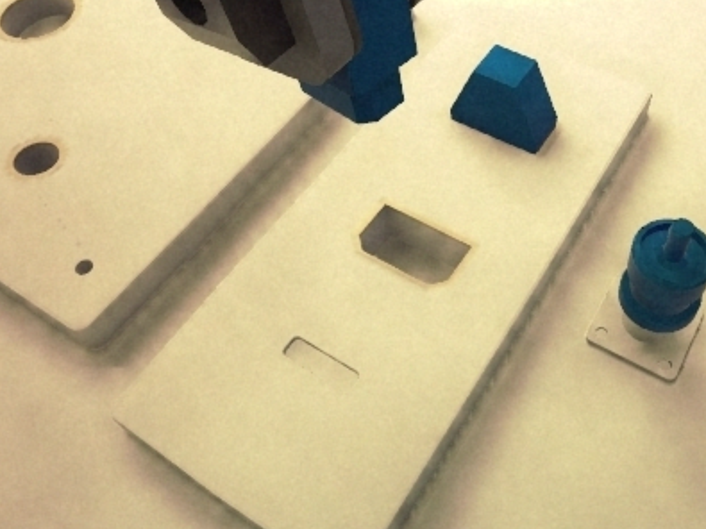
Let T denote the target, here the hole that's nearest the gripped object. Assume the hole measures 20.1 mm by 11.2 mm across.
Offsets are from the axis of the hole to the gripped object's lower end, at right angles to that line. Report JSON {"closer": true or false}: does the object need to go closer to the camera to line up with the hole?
{"closer": true}
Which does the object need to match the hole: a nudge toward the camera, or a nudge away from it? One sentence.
It needs a nudge toward the camera.
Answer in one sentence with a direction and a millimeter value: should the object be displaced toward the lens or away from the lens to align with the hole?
It should be displaced 3 mm toward the lens.
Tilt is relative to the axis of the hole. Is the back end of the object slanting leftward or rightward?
It slants leftward.
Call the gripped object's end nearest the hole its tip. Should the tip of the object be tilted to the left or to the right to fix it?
The tip should be tilted to the left.
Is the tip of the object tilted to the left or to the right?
The tip is tilted to the right.
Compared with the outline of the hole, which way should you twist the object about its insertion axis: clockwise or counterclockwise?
Twist it counterclockwise.
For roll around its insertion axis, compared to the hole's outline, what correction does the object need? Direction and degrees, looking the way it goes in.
Counterclockwise 11°
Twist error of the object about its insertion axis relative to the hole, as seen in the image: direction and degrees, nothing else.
clockwise 11°
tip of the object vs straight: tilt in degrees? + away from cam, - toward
-6°
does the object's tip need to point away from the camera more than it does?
yes
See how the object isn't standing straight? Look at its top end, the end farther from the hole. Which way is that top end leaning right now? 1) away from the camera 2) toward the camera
1
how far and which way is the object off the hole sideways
7 mm left
